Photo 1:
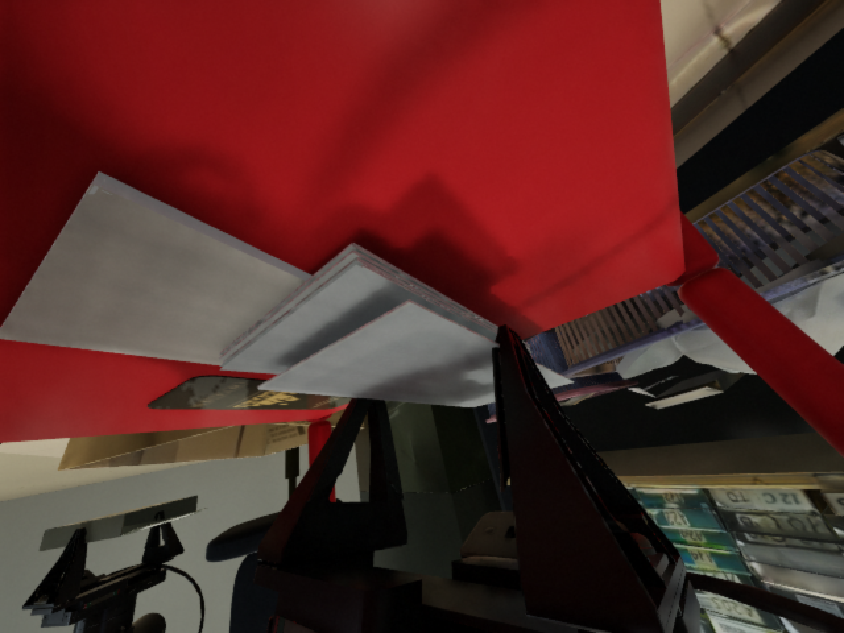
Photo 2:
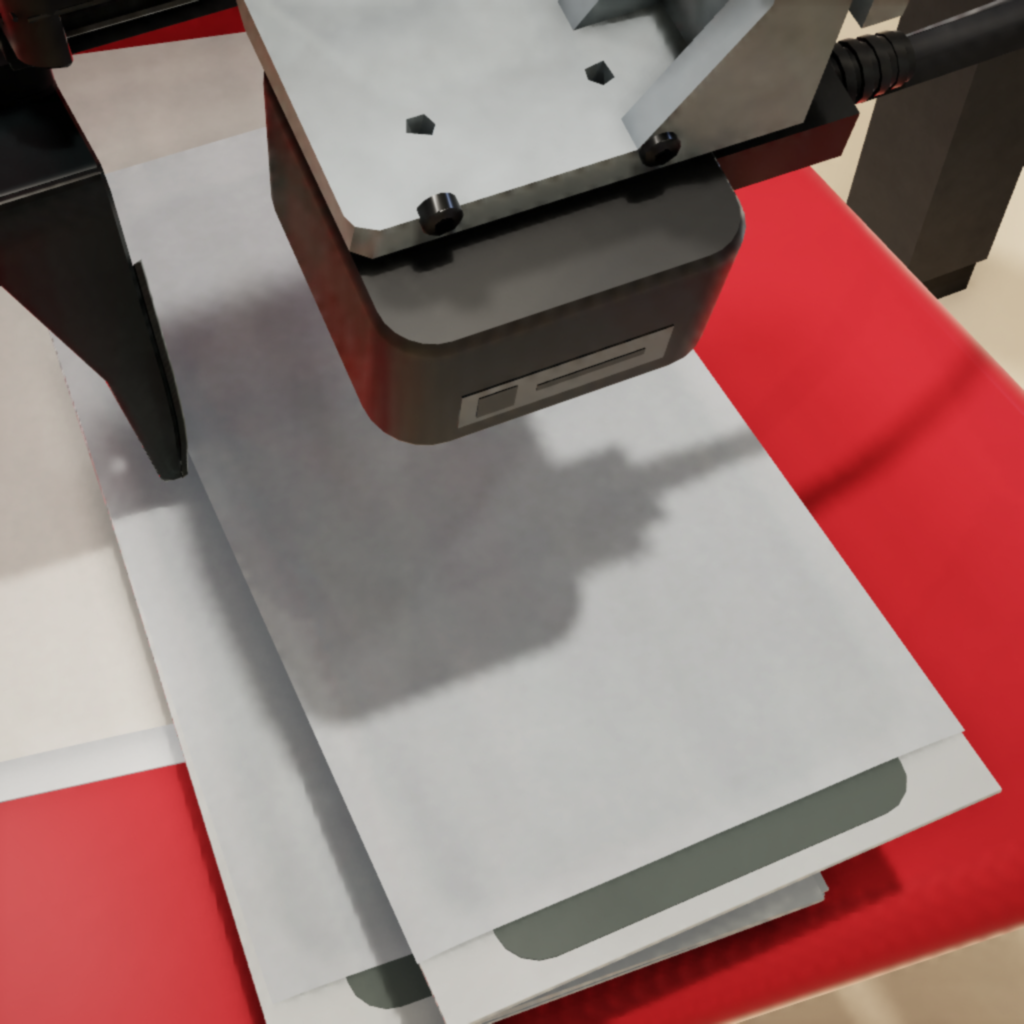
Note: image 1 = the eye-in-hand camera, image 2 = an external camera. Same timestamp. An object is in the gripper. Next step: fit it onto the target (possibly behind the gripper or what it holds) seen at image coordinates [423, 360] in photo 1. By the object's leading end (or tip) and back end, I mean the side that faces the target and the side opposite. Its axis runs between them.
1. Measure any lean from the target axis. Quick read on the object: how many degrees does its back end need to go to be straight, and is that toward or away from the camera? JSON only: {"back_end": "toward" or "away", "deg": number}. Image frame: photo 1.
{"back_end": "away", "deg": 2}
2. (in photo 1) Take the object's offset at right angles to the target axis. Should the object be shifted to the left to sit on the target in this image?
Yes
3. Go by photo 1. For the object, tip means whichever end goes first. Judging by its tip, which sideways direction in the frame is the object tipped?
Right
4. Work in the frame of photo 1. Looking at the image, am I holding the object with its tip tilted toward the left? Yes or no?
No
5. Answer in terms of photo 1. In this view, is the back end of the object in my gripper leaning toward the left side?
Yes
